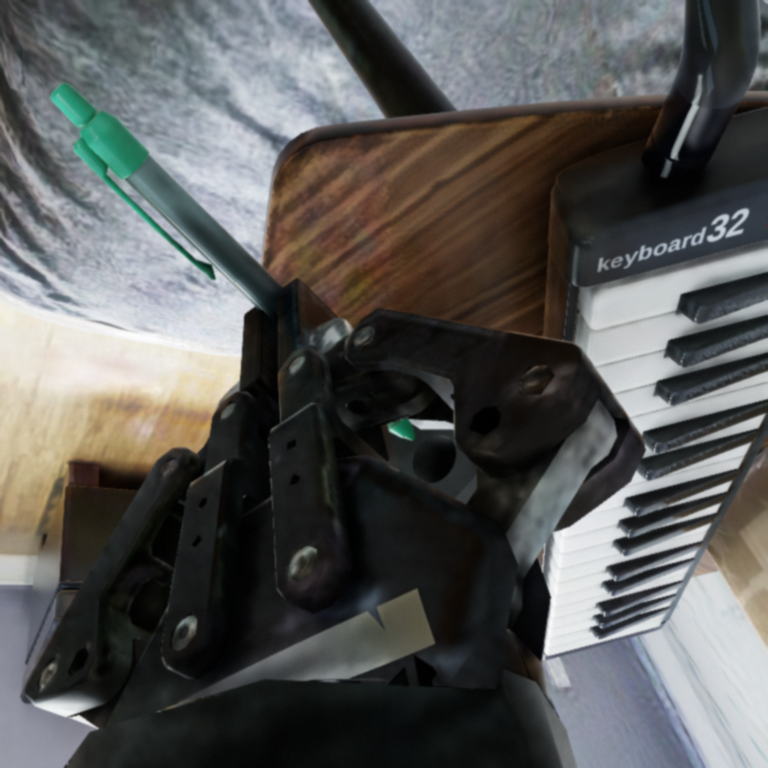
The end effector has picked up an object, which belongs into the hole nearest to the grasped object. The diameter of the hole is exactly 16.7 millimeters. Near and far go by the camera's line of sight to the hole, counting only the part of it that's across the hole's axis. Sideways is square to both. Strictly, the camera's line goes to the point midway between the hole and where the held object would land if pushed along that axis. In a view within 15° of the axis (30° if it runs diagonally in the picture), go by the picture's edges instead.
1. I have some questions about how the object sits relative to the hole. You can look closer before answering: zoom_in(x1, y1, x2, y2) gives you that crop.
zoom_in(360, 370, 490, 500)
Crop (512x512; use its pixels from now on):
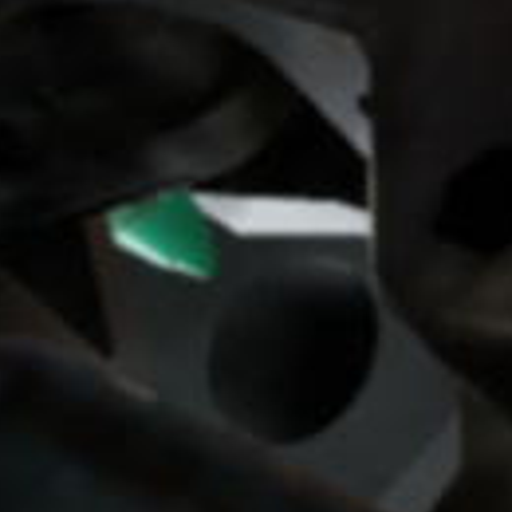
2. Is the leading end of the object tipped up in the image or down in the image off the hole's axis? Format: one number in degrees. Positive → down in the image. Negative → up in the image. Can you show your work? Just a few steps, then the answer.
Leading end at (209, 268)
10 mm back along its center line: (142, 202)
If it were straight, that would be at (142, 224)
The difference has a component of 18.7 px up in the image
At about 12.12 px/mm, that's 18.7 / 12.12 = 1.5 mm
Its rear end leans asin(1.5 / 10) = 9° that way, so its leading end points down in the image
=> 9
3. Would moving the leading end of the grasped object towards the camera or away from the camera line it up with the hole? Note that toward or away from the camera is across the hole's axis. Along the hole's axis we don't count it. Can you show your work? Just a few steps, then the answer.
Leading end at (209, 268), hole at (291, 349)
Gap along the axis ≈ 3.2 mm
Pushed straight in, it lands at (230, 282)
Its miss has a component of 87.3 px away from the camera
Scale that way ≈ 9.15 px/mm
Offset = 87.3 / 9.15 = 9.5 mm
=> Towards
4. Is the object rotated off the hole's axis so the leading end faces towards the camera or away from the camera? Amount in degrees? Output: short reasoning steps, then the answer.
Leading end at (209, 268)
10 mm back along its center line: (142, 202)
If it were straight, that would be at (142, 224)
The difference has a component of 14.6 px away from the camera
At about 8.86 px/mm, that's 14.6 / 8.86 = 1.6 mm
Its rear end leans asin(1.6 / 10) = 9° that way, so its leading end points towards the camera
=> Towards, 9 degrees
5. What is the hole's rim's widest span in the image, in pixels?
201 px
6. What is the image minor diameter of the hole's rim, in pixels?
157 px
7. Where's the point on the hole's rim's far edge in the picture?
(226, 307)
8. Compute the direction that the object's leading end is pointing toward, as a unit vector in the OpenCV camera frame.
[0.58, 0.59, 0.55]
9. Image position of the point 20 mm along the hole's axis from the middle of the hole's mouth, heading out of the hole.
(154, 262)
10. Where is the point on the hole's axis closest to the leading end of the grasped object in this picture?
(270, 336)
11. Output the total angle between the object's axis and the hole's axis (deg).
13 degrees
